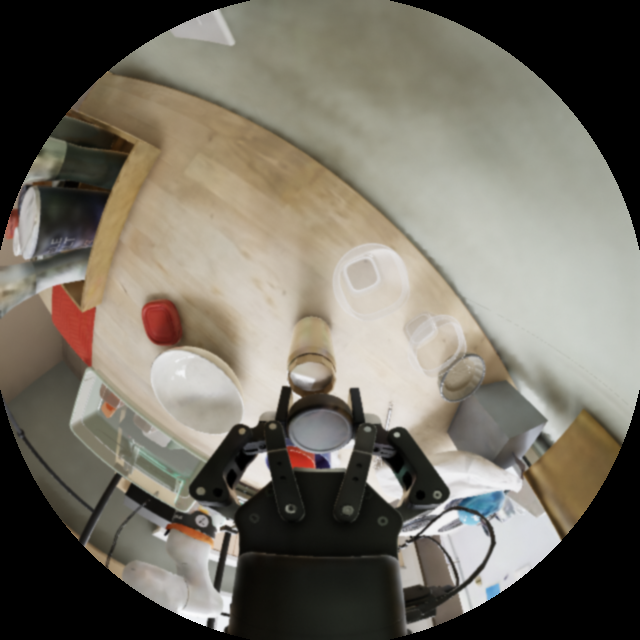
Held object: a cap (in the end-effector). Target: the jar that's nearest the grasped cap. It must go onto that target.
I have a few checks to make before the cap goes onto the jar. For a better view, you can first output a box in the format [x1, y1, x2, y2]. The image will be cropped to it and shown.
[230, 340, 370, 480]
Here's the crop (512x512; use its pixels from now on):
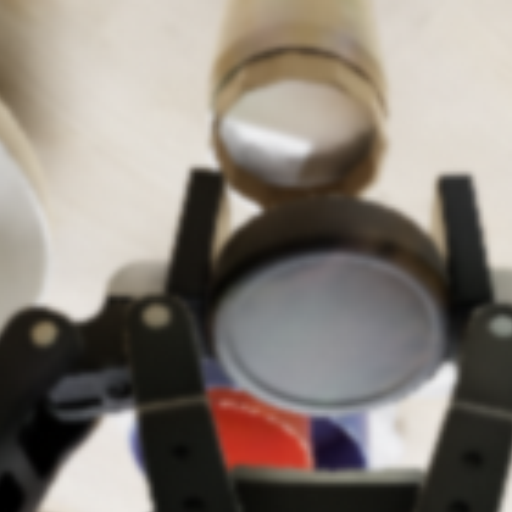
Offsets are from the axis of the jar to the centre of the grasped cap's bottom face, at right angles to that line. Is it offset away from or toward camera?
Away
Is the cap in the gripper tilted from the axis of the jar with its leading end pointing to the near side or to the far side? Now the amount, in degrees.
far side, 8°
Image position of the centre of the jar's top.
(296, 153)
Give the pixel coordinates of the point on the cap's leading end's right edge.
(447, 287)
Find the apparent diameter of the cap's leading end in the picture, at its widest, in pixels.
236 px
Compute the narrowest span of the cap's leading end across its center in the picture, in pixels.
181 px
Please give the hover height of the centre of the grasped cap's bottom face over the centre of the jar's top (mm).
36.4 mm
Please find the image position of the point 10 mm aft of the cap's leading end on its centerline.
(330, 321)
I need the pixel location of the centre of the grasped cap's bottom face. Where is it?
(329, 290)
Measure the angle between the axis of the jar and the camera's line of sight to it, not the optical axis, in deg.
36°
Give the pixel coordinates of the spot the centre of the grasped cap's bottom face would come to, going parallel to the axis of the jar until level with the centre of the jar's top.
(327, 183)
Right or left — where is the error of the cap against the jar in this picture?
Right
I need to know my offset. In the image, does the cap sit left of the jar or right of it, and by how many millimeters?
Right of it, 7.1 mm
